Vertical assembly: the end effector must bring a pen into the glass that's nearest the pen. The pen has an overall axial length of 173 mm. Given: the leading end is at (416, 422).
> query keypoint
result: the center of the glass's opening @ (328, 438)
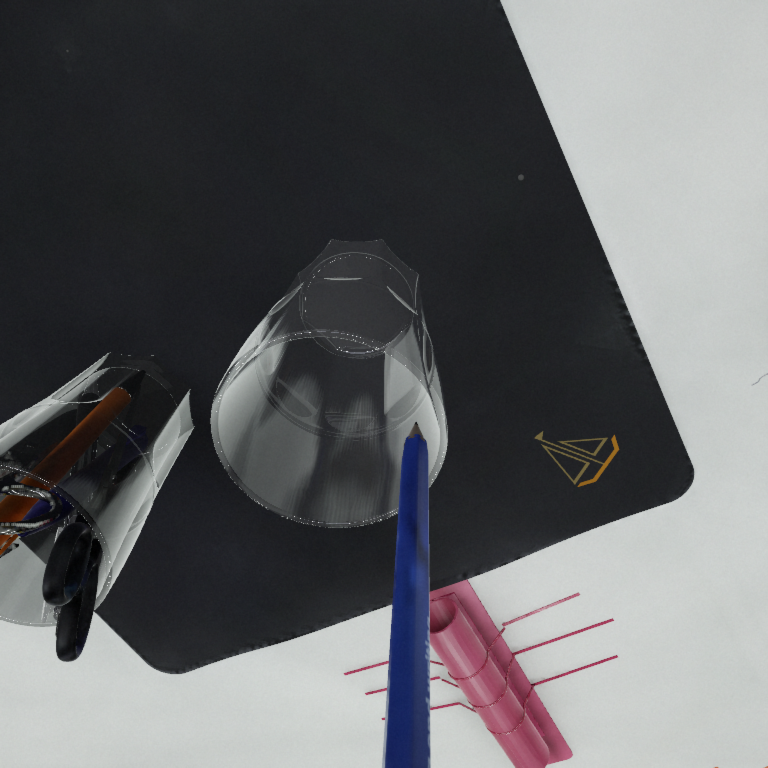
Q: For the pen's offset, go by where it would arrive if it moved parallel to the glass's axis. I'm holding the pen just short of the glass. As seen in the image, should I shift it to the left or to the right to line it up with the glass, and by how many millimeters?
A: To the left, 27.4 mm
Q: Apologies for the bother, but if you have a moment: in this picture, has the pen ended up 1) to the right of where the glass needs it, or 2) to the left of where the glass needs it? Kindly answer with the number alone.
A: 1
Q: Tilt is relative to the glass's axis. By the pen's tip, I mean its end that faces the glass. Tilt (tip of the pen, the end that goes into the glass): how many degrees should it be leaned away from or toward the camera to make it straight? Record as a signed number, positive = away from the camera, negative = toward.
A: -7.1°
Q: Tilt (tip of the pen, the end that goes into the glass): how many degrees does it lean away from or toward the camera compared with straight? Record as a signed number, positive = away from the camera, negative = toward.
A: 7.1°
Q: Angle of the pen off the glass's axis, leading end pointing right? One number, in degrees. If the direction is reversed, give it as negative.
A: 0.9
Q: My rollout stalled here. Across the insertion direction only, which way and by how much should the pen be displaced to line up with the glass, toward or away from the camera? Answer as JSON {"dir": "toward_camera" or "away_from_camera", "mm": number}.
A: {"dir": "away_from_camera", "mm": 12.1}
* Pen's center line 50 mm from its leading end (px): (413, 509)
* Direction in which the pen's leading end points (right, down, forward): [0.05, -0.39, 0.92]
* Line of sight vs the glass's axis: 35.2°
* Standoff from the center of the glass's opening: 2.7 mm
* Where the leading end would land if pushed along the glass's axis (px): (416, 417)
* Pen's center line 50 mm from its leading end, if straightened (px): (413, 529)
